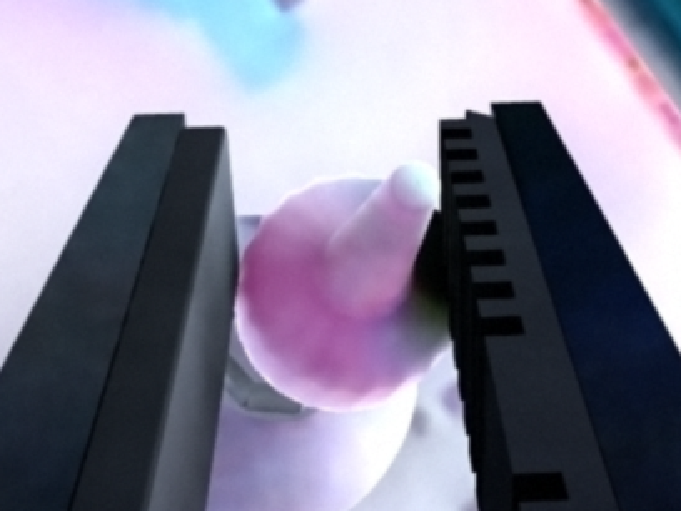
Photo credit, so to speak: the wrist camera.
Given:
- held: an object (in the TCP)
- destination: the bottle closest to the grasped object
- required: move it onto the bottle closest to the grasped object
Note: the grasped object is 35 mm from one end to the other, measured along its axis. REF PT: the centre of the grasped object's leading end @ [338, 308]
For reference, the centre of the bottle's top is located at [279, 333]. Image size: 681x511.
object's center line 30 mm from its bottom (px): [393, 206]
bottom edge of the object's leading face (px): [336, 414]
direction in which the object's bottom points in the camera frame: [-0.16, 0.13, 0.98]
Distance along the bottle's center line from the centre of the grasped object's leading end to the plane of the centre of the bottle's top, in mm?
Hard to tell when looking along the axis: probably 6 to 18 mm. A look from the side would settle it.
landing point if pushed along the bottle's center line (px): [320, 346]
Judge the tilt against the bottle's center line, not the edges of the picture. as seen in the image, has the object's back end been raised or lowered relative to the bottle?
it's been lowered.
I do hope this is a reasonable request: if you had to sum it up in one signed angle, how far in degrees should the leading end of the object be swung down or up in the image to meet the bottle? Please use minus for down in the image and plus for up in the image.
-3°
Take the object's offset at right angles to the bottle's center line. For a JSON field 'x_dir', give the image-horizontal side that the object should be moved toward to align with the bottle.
left
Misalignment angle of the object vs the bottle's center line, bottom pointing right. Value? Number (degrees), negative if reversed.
1
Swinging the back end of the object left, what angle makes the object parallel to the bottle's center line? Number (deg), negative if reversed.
-1
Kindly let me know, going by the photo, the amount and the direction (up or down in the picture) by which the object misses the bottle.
Down, 1.0 mm
